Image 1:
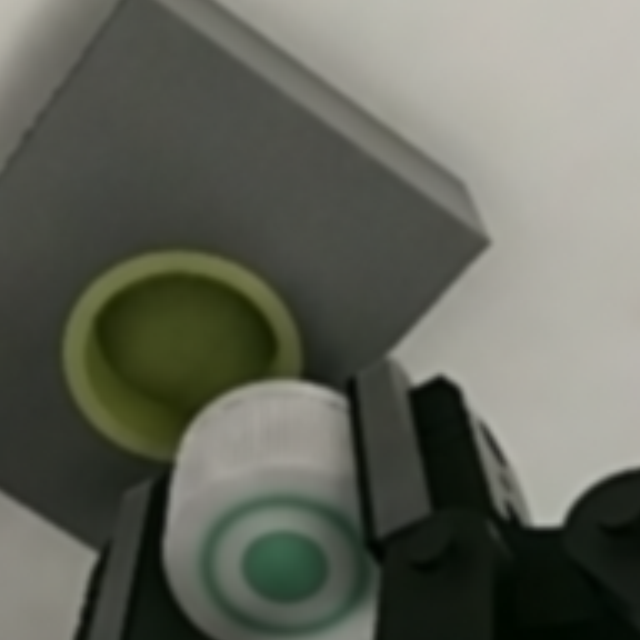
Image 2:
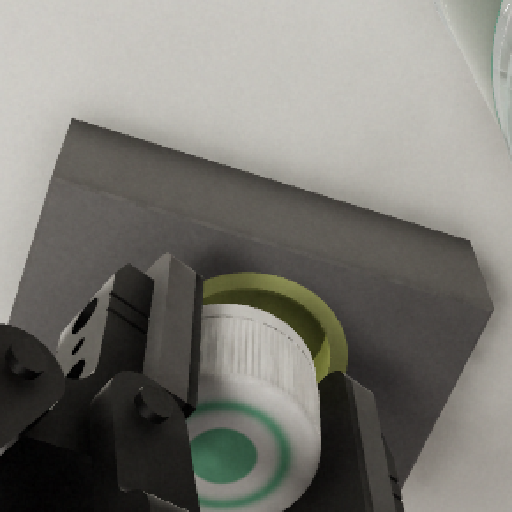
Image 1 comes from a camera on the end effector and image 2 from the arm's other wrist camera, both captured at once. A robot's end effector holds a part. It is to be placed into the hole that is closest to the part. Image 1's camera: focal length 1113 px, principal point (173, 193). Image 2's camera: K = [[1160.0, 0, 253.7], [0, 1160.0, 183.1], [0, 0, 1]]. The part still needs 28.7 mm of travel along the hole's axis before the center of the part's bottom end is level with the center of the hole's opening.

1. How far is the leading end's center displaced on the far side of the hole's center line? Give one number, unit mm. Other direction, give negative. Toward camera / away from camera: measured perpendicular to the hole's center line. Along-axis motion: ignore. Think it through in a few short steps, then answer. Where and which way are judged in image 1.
Image 1: leading end at (284, 475), hole at (181, 361)
Image 2: leading end at (225, 378), hole at (247, 359)
Let g be the gap along the axis, d the offset away from image 1's camera, and s the offset to the right in image 1
s ≈ 16.5 mm
In image 1 it looks 13.2 mm out along the axis: 0.5 g + 0.87 d - 0.08 s = 13.2
In image 2 it looks 3.2 mm out along the axis: 0.57 g - 0.2 d - 0.8 s = 3.2
Solving: g = 28.8 mm, d = 0.1 mm
Answer: +0.1

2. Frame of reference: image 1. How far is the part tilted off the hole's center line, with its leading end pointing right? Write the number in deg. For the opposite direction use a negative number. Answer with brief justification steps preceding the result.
Leading end at (284, 475)
10 mm back along its center line: (284, 519)
If it were straight, that would be at (284, 520)
The difference has a component of 0.5 px left
At about 7.71 px/mm, that's 0.5 / 7.71 = 0.1 mm
Its back end leans asin(0.1 / 10) = 1° that way, so its leading end points right
Answer: +1

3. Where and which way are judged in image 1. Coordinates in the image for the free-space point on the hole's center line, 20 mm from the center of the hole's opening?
(171, 428)

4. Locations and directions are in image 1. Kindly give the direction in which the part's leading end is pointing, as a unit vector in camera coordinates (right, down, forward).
[0.09, -0.34, 0.94]

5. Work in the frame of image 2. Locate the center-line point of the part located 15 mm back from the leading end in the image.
(222, 436)

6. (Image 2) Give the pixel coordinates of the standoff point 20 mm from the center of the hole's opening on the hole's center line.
(247, 423)

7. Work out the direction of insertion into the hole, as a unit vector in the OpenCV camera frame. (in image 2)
[-0.01, -0.44, 0.90]

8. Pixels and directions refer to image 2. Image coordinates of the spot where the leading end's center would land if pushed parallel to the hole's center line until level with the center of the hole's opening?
(227, 288)

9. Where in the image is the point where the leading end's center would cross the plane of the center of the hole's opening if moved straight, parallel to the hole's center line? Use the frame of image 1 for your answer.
(282, 371)

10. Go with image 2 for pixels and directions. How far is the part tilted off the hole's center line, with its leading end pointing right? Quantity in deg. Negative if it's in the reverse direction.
+1
